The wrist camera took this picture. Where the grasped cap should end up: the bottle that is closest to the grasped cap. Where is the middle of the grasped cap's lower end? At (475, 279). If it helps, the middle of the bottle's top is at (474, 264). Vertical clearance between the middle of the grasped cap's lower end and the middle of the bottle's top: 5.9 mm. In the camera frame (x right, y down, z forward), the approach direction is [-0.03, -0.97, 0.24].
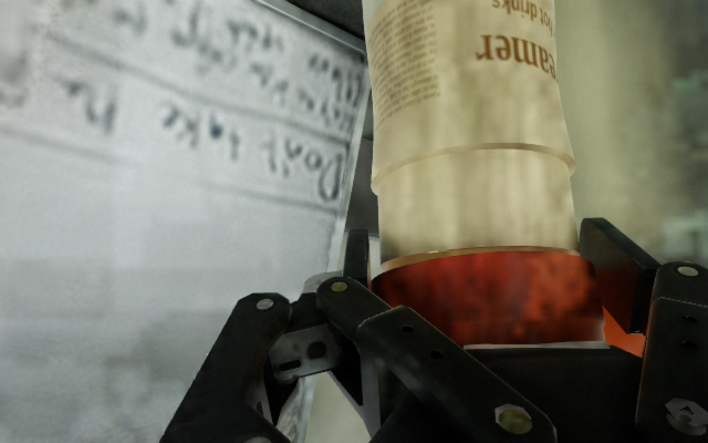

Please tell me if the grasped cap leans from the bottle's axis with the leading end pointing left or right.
left
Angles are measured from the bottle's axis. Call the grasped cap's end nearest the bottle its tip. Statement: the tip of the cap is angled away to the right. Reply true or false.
false
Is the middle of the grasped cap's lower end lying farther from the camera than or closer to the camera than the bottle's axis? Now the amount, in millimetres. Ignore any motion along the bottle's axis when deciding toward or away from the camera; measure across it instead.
Can't tell exactly from this view: probably between 12.0 mm closer and 0.0 mm. I'd look again from closer, or from another side.
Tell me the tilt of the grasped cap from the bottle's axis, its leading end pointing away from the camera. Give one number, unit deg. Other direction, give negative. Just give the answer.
5.1
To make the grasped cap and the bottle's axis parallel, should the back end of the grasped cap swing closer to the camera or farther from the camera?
farther
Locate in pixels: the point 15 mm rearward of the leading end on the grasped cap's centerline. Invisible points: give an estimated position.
(480, 323)
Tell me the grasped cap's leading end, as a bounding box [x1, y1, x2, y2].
[369, 250, 593, 297]
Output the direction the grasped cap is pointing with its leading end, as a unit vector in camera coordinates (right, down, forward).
[-0.03, -0.94, 0.33]
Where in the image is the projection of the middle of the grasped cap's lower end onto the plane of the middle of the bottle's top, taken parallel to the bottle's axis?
(474, 262)
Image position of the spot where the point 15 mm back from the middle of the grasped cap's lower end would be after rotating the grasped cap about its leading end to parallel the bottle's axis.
(479, 323)
